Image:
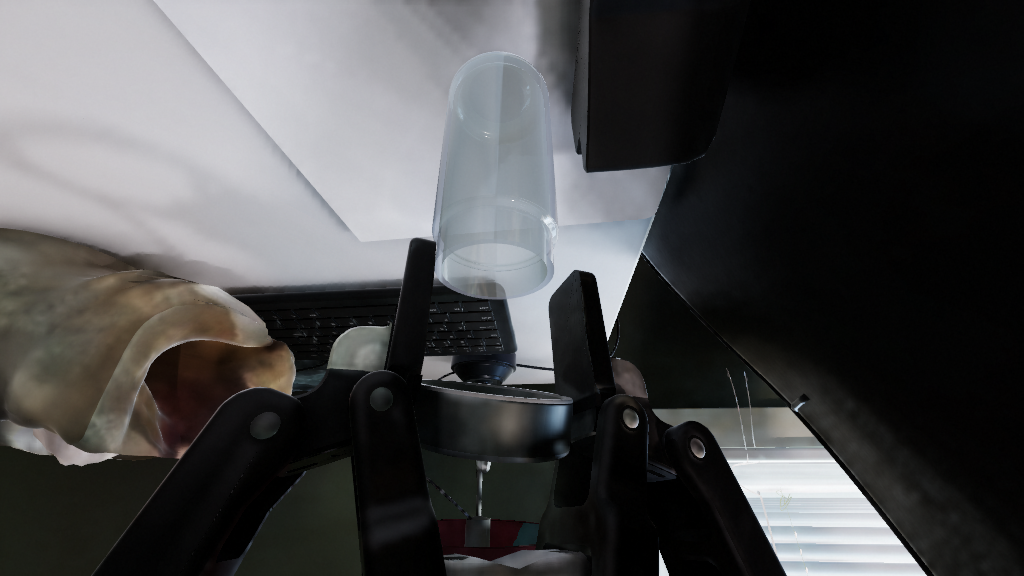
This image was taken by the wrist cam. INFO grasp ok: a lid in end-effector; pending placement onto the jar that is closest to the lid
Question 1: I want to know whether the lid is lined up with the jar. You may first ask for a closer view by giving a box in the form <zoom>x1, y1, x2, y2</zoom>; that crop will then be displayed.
<zoom>280, 150, 610, 480</zoom>
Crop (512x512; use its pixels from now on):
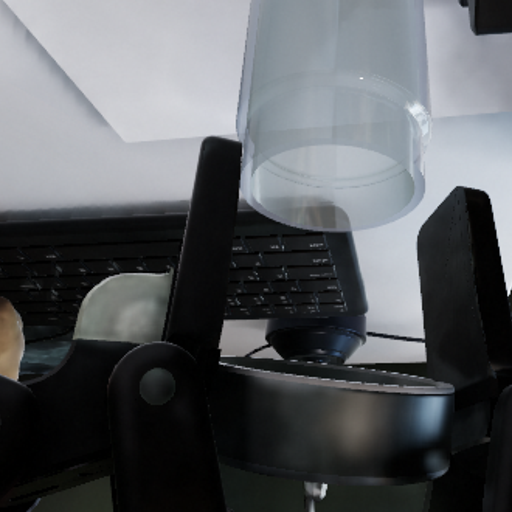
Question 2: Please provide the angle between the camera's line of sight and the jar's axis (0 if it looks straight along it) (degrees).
60°
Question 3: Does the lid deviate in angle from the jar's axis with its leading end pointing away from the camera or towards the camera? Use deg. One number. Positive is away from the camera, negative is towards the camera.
-16
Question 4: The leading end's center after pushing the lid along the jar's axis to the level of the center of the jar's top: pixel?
[332, 190]
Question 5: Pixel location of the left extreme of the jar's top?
[239, 189]
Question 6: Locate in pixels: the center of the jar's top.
[333, 192]
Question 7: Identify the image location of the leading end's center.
[328, 370]
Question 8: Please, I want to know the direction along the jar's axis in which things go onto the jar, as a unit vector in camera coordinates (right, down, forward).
[0.00, -0.88, 0.47]
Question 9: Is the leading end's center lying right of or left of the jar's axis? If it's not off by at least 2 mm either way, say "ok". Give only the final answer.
ok
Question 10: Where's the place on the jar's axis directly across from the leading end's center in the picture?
[328, 371]
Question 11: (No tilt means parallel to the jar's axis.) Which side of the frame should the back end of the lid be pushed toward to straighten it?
Right
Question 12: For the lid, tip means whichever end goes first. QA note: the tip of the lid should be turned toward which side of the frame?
Left
